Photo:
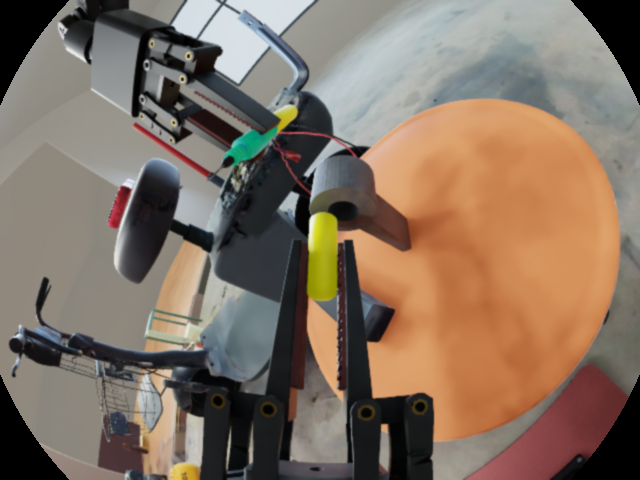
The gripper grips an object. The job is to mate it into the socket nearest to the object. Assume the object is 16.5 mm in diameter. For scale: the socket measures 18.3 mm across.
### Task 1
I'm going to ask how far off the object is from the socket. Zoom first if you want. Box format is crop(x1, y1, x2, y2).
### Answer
crop(240, 180, 420, 360)
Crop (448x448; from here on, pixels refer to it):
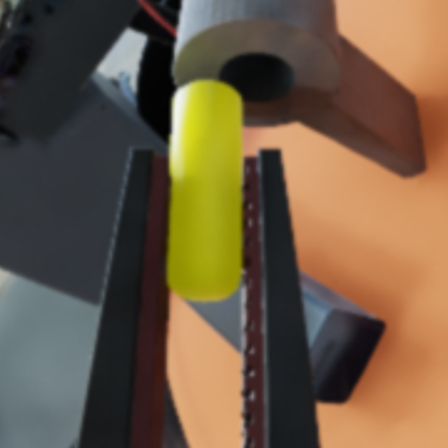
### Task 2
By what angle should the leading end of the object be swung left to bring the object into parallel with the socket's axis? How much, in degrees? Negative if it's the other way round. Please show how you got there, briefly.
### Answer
Leading end at (207, 100)
30 mm back along its center line: (205, 211)
If it were straight, that would be at (196, 210)
The difference has a component of 8.4 px right
At about 4.65 px/mm, that's 8.4 / 4.65 = 1.8 mm
Its back end leans asin(1.8 / 30) = 3° that way, so its leading end points left
Answer: -3
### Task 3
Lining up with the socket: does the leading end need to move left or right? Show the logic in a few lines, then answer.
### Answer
Leading end at (207, 100), socket at (257, 78)
Gap along the axis ≈ 3.2 mm
Pushed straight in, it lands at (208, 90)
Its miss has a component of 47.6 px left
Scale that way ≈ 4.14 px/mm
Offset = 47.6 / 4.14 = 11.5 mm
Answer: right
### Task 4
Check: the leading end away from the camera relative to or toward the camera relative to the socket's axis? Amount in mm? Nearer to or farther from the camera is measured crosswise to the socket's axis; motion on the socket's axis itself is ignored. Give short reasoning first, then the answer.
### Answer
Leading end at (207, 100), socket at (257, 78)
Gap along the axis ≈ 3.2 mm
Pushed straight in, it lands at (208, 90)
Its miss has a component of 15.0 px away from the camera
Scale that way ≈ 2.65 px/mm
Offset = 15.0 / 2.65 = 5.7 mm
Answer: away, 5.7 mm
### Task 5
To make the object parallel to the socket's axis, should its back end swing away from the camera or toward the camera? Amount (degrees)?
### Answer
0°
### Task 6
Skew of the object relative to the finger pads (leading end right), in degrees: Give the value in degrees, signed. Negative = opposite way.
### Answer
0
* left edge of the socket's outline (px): (218, 76)
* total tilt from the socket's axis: 3°
